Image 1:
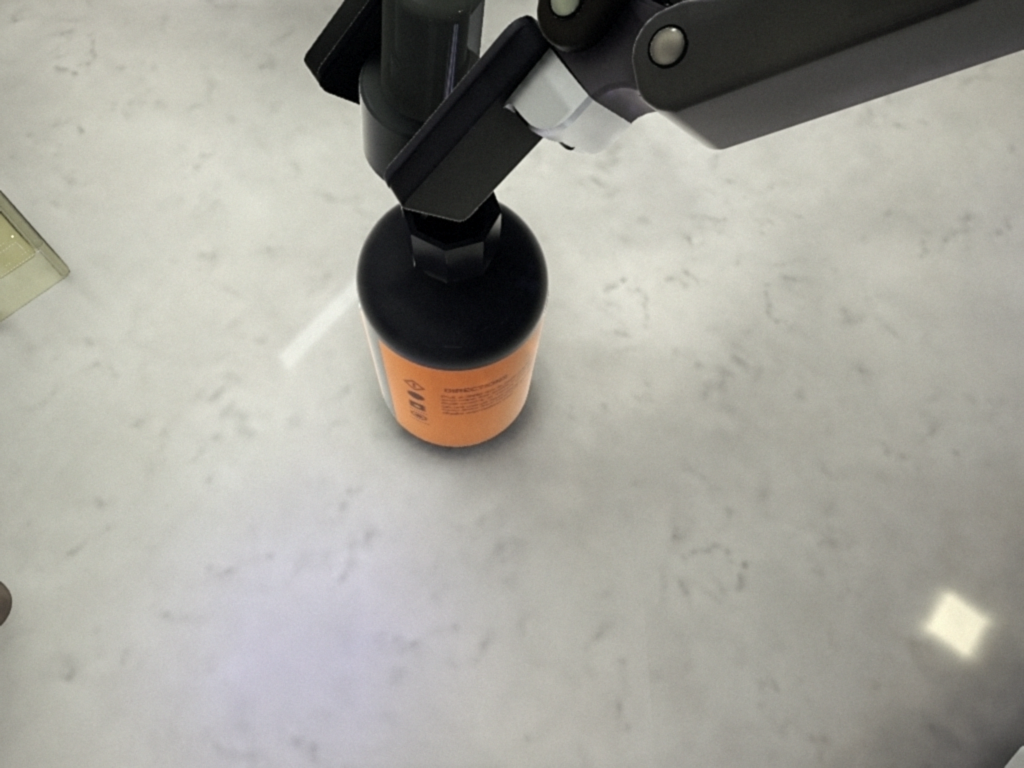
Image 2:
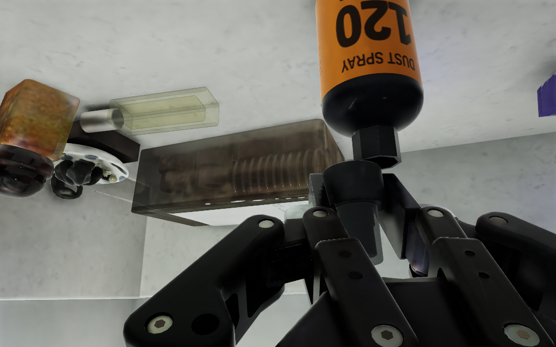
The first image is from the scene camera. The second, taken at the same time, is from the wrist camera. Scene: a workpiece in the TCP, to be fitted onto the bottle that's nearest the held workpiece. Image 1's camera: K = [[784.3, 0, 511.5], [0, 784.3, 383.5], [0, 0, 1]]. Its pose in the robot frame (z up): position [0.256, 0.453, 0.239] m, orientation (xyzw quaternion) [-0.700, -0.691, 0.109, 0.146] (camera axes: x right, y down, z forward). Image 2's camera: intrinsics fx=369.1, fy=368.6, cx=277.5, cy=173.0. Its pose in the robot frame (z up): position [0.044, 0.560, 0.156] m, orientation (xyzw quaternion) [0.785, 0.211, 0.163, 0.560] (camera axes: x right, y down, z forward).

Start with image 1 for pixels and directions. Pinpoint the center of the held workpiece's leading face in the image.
(425, 146)
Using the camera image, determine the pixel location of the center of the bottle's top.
(451, 206)
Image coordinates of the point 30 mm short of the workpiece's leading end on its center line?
(432, 29)
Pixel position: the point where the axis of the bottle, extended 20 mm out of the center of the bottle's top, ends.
(448, 144)
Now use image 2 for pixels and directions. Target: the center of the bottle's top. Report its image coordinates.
(377, 163)
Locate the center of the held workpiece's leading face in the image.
(350, 172)
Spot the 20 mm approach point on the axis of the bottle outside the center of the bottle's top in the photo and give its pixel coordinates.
(382, 206)
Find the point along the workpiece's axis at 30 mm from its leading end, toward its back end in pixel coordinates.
(359, 238)
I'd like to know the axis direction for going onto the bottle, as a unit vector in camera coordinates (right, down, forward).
[-0.02, -0.95, 0.32]
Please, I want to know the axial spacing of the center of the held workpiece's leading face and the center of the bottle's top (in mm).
4.5 mm
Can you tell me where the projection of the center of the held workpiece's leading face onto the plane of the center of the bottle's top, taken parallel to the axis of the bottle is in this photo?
(350, 162)
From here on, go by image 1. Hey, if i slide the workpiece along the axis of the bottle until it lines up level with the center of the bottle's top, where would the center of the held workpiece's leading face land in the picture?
(426, 159)
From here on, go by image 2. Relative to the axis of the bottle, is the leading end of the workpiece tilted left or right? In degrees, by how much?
Left, 2°
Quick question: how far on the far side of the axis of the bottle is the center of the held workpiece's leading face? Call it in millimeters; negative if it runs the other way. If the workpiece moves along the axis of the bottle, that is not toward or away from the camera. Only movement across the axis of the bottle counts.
-4.5
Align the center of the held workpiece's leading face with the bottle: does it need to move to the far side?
Yes
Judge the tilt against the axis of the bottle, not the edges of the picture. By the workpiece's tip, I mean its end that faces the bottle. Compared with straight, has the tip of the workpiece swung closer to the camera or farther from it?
farther
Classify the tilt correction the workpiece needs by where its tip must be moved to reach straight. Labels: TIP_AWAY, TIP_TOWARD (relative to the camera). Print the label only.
TIP_TOWARD
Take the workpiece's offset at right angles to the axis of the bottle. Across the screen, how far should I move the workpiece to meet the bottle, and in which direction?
11.8 mm to the right
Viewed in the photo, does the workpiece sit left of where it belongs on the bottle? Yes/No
Yes
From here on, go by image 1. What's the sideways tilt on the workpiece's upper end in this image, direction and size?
Right, 5°
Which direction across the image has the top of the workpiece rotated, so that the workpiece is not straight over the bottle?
Right
